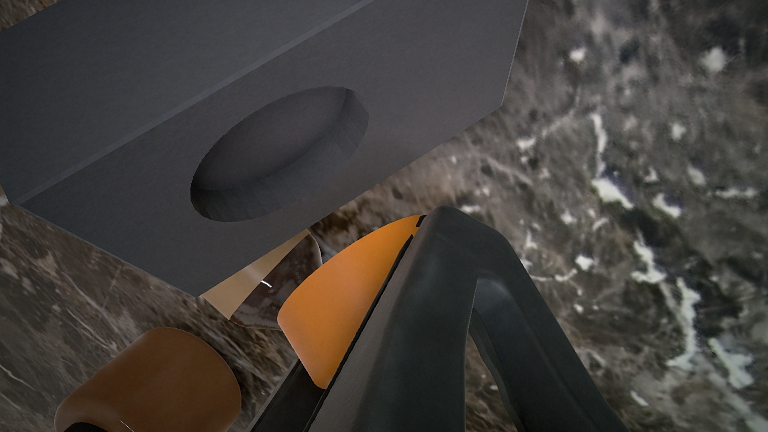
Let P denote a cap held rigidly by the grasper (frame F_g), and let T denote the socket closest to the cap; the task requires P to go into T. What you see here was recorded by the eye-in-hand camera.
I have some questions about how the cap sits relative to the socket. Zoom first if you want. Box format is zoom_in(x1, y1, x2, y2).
zoom_in(90, 52, 470, 432)
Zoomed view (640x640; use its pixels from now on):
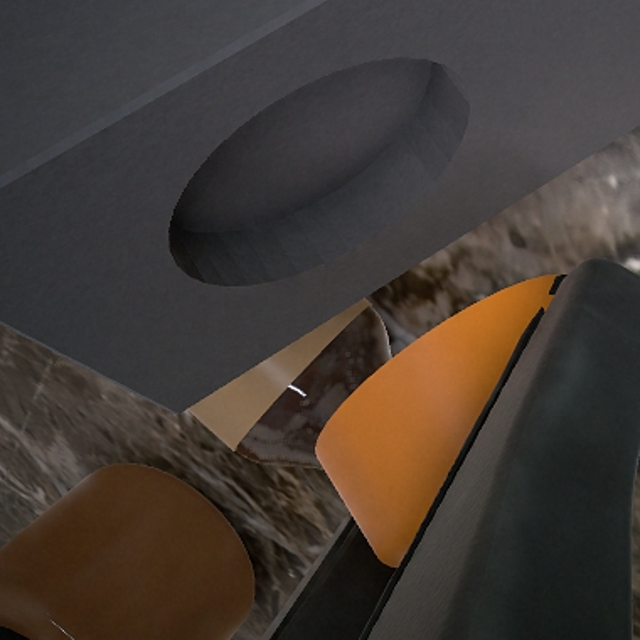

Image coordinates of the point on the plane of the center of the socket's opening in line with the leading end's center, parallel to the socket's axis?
[337, 199]

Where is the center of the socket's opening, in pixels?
[329, 182]

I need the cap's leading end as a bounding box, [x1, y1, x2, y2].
[316, 274, 575, 462]

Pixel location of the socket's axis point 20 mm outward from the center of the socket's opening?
[423, 325]

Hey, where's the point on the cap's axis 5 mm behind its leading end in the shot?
[476, 410]

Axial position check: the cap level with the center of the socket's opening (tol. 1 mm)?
No

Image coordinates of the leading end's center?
[450, 372]

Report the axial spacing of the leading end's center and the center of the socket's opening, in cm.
2.46

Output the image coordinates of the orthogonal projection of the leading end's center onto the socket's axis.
[446, 360]

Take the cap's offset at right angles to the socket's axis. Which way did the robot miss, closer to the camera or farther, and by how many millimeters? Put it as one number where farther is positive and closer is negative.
+4.7 mm

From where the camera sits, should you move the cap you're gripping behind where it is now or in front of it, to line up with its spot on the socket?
In front

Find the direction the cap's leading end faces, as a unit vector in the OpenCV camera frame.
[-0.56, -0.77, 0.31]

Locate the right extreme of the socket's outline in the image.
[468, 93]
